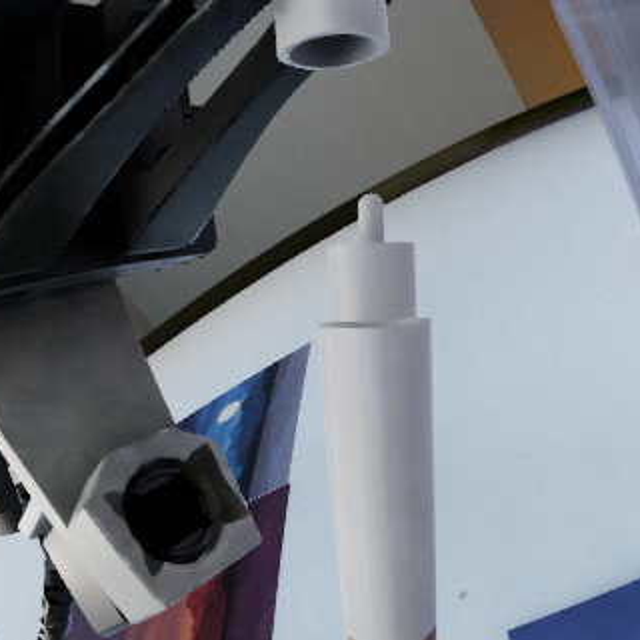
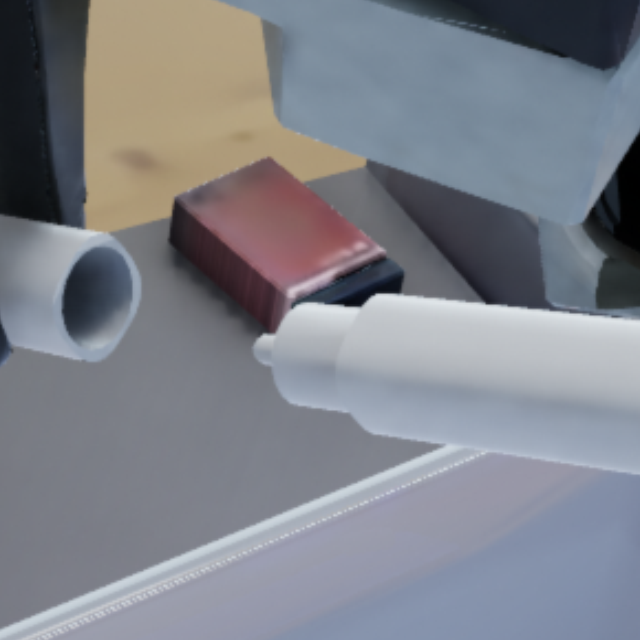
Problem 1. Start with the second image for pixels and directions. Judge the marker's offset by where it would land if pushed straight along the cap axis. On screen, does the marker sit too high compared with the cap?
No

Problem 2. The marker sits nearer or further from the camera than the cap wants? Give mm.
Further, 2.7 mm.

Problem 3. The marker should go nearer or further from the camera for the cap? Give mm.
Nearer, 2.7 mm.

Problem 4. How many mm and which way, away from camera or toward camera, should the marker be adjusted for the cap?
2.7 mm toward the camera.

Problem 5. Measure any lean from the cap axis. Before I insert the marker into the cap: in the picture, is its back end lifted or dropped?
Lifted

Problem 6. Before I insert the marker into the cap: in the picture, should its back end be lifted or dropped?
Dropped

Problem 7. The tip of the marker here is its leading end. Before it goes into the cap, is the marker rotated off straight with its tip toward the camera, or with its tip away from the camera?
It's rotated with its tip away from the camera.
